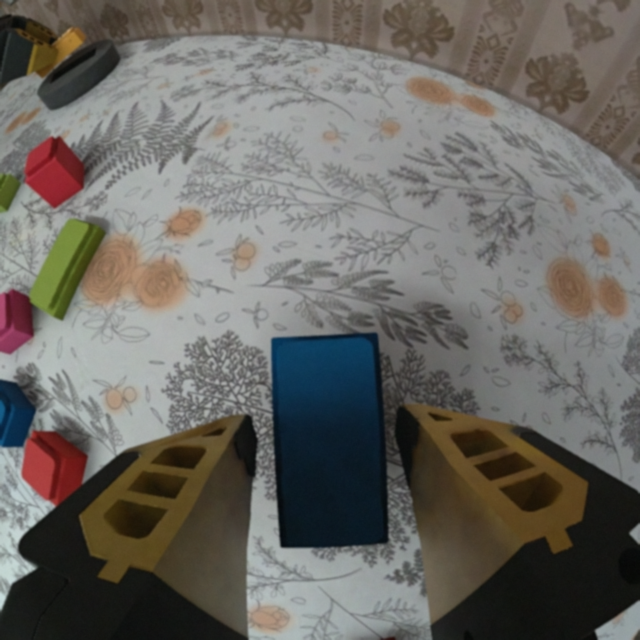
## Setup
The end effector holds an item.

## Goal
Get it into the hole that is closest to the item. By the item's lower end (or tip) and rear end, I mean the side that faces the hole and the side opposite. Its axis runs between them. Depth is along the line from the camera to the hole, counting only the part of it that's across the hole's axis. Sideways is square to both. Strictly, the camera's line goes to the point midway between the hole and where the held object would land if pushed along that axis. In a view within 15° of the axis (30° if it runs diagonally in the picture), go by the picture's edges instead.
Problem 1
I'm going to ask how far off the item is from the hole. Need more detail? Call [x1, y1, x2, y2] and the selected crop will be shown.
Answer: [20, 20, 120, 120]
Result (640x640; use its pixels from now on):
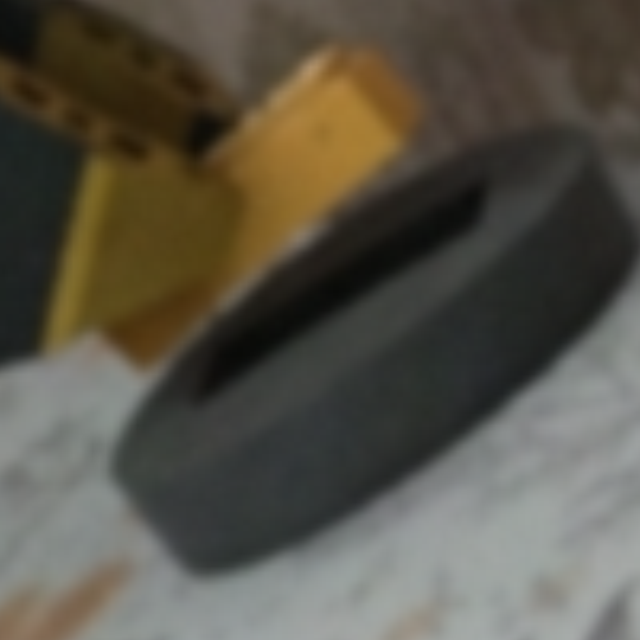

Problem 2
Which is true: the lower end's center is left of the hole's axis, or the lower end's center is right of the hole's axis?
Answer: left

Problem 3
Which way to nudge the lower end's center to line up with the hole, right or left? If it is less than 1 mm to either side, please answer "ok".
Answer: right

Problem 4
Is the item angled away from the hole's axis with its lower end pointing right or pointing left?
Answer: right

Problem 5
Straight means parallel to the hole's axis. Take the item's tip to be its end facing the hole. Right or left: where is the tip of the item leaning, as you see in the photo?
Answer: right

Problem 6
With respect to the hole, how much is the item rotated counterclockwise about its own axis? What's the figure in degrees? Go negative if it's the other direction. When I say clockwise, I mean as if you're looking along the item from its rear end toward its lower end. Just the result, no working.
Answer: 1

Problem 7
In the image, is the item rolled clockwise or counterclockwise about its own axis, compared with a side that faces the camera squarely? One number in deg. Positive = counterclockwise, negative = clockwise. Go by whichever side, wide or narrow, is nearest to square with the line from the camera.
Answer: -16

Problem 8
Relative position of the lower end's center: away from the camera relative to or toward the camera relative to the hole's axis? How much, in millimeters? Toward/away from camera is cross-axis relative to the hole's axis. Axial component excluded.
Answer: Hard to tell from this view: probably between 18.0 mm toward and 5.0 mm away. A closer look or another angle would help.
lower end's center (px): [282, 238]
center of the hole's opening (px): [339, 288]
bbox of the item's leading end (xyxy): [143, 108, 425, 381]
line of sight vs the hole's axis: 75°
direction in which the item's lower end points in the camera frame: [0.22, 0.26, 0.94]
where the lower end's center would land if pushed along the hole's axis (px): [323, 304]
